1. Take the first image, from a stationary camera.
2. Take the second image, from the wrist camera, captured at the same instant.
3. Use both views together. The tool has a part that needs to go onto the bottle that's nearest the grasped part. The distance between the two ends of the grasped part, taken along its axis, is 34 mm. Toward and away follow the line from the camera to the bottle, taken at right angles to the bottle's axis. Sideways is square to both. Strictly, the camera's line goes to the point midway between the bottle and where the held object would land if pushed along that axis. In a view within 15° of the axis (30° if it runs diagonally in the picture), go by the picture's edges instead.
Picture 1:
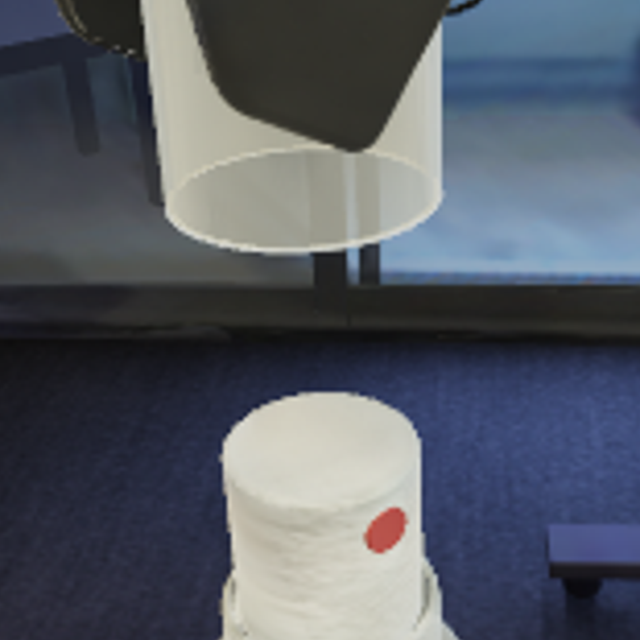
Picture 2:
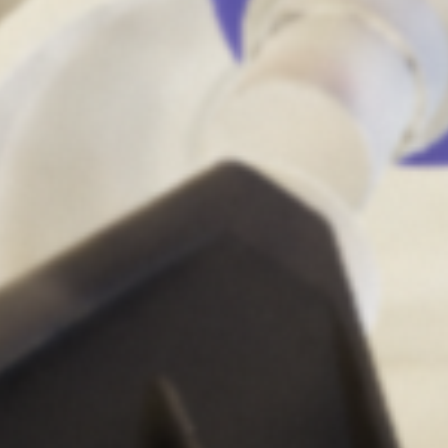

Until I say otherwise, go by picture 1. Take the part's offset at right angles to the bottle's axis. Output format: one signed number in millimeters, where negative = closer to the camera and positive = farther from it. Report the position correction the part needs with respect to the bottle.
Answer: -3.4

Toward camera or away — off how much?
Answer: 3.4 mm away from the camera.
